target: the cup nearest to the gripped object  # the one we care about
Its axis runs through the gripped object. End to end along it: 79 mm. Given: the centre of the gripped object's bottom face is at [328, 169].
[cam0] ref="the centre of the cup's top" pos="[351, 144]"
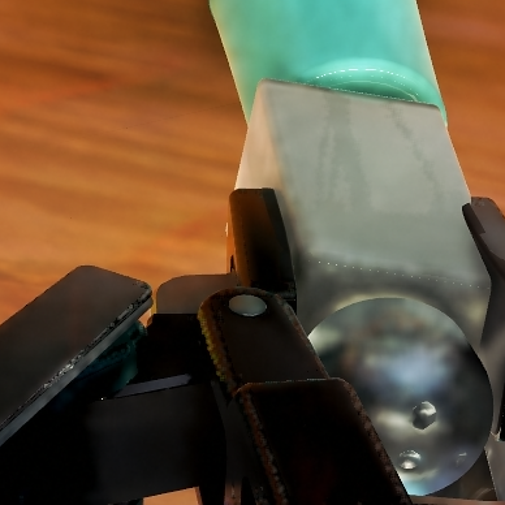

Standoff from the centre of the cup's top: 6.5 mm
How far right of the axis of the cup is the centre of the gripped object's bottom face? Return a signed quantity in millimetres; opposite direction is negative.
-5.6
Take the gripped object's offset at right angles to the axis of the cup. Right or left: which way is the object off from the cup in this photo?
It's off to the left.
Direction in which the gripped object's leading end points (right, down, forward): [0.06, -0.42, 0.90]
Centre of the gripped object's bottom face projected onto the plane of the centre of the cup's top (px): [323, 149]
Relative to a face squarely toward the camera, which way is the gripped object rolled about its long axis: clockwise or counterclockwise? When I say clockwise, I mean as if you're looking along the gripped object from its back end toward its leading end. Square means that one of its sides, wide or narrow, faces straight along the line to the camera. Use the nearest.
Clockwise
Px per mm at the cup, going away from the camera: 3.9
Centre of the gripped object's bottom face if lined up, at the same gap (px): [357, 164]
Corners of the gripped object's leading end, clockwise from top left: [258, 74], [441, 103], [393, 258], [224, 231]
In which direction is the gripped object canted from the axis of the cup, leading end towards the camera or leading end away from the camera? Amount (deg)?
Away, 11.6°
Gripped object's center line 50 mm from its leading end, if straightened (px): [376, 370]
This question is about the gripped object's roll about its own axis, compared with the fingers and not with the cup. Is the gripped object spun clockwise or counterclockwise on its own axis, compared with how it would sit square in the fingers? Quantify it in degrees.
Clockwise, 8.4°
